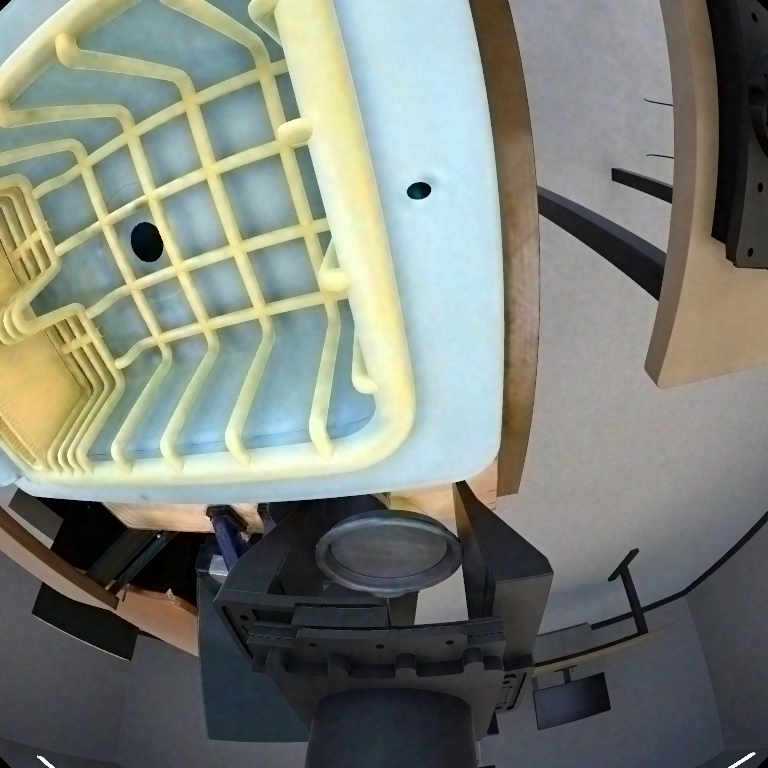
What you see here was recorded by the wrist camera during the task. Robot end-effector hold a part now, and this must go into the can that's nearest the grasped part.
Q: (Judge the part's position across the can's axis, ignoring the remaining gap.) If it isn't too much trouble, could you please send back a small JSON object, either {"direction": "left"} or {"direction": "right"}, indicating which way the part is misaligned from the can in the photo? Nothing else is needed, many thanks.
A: {"direction": "right"}
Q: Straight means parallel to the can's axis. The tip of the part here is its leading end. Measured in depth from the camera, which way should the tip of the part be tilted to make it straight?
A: Toward the camera
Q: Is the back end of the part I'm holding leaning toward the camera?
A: Yes.
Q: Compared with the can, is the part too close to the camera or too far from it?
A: Too close
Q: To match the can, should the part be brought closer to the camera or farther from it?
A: Farther
